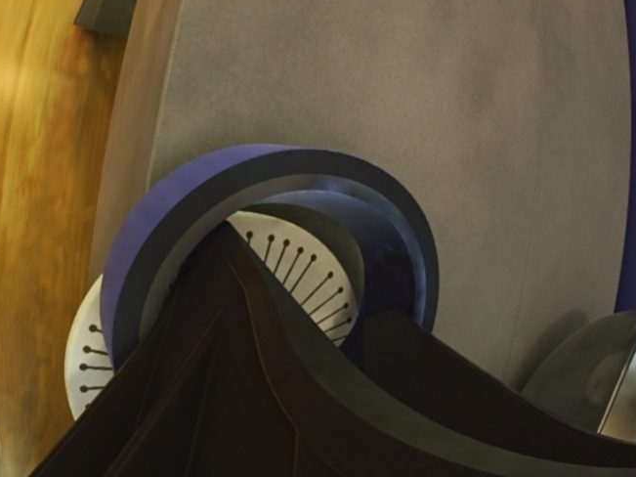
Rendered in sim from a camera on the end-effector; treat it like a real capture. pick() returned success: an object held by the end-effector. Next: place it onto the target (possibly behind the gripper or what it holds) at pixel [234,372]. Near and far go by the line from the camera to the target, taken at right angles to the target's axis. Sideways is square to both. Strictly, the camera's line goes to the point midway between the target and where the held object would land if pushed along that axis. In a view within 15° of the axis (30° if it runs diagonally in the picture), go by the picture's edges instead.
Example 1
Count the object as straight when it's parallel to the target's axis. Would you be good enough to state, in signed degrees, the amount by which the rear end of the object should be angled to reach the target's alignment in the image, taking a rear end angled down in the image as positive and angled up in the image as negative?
-5°

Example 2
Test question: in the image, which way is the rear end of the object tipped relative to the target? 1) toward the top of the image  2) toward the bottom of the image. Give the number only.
2

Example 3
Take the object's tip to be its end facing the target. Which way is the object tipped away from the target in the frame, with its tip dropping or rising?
rising

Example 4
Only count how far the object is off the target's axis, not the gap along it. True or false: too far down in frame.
False

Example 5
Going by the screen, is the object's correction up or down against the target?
The correction is down on the screen.
